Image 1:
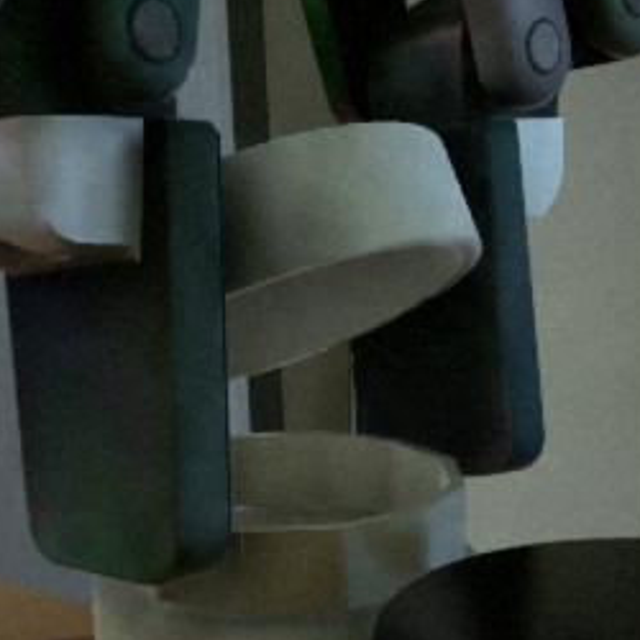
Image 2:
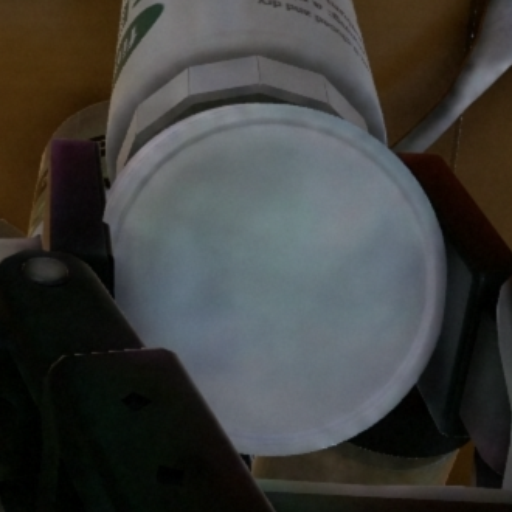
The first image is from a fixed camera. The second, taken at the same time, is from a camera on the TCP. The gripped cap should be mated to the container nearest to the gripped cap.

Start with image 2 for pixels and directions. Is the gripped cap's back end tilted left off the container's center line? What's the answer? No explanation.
no
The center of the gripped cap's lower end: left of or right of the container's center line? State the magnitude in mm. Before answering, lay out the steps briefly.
Leading end at (254, 267), container at (247, 198)
Gap along the axis ≈ 15.5 mm
Pushed straight on, it lands at (248, 199)
Its miss has a component of 0.8 px right
Scale that way ≈ 7.39 px/mm
Offset = 0.8 / 7.39 = 0.1 mm
Answer: right, 0.1 mm
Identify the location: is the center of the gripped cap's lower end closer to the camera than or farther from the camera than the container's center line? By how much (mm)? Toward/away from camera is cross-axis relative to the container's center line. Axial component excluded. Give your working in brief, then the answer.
Image 2: leading end at (254, 267), container at (247, 198)
Image 1: leading end at (284, 324), container at (286, 475)
Let g be the gap along the axis, d the offset away from image 2's camera, and s the offset to the right in image 2
s ≈ 0.1 mm
In image 2 it looks 8.7 mm out along the axis: 0.55 g + 0.83 d = 8.7
In image 1 it looks 14.9 mm out along the axis: 0.96 g - 0.15 d + 0.23 s = 14.9
Solving: g = 15.5 mm, d = 0.2 mm
Answer: farther, 0.2 mm
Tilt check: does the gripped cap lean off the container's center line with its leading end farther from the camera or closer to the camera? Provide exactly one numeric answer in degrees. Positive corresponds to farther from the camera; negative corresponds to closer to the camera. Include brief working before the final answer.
Leading end at (254, 267)
10 mm back along its center line: (269, 278)
If it were straight, that would be at (259, 317)
The difference has a component of 31.1 px closer to the camera
At about 6.69 px/mm, that's 31.1 / 6.69 = 4.6 mm
Its back end leans asin(4.6 / 10) = 27° that way, so its leading end points farther from the camera
Answer: 27
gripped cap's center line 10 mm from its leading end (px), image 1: (251, 232)
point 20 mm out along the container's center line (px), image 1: (280, 280)
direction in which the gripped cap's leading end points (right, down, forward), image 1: [0.33, 0.93, -0.17]
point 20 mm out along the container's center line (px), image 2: (255, 287)
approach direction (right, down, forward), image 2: [0.12, -0.50, 0.86]
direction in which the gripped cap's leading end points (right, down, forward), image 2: [0.03, -0.02, 1.00]
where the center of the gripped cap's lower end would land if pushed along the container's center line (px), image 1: (288, 475)
